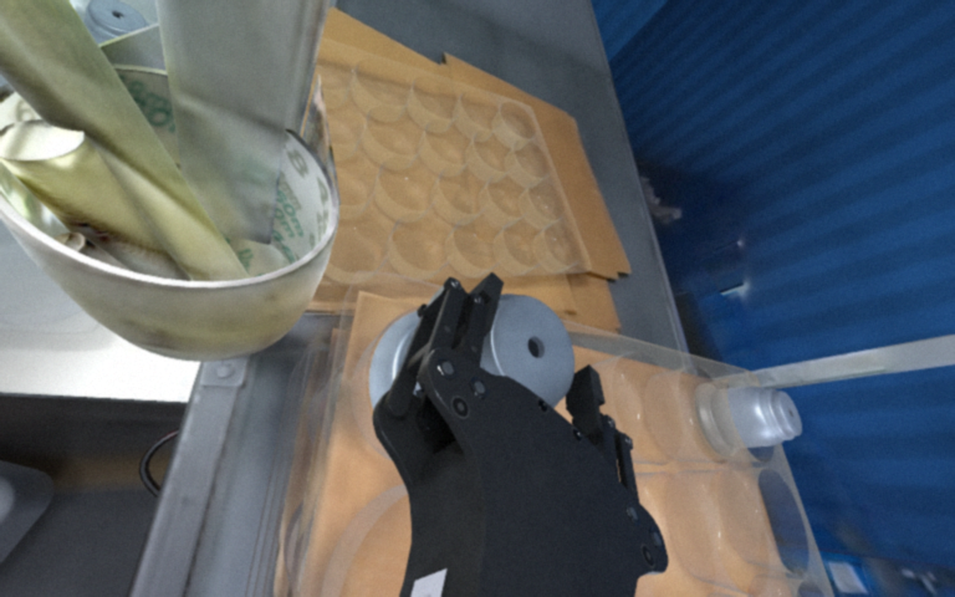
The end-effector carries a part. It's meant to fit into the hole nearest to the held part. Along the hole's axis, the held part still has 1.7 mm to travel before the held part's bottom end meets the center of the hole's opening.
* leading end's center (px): (443, 381)
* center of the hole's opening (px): (448, 380)
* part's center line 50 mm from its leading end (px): (492, 363)
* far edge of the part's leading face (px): (497, 361)
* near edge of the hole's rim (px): (369, 409)
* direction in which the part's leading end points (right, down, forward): [-0.56, 0.36, 0.75]
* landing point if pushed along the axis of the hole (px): (442, 381)
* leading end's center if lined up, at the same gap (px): (449, 379)
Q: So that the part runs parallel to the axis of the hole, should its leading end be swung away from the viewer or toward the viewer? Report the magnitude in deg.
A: away, 1.1°
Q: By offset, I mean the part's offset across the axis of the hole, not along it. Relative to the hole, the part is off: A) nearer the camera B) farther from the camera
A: A
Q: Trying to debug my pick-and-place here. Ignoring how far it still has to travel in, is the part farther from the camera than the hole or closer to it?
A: Closer
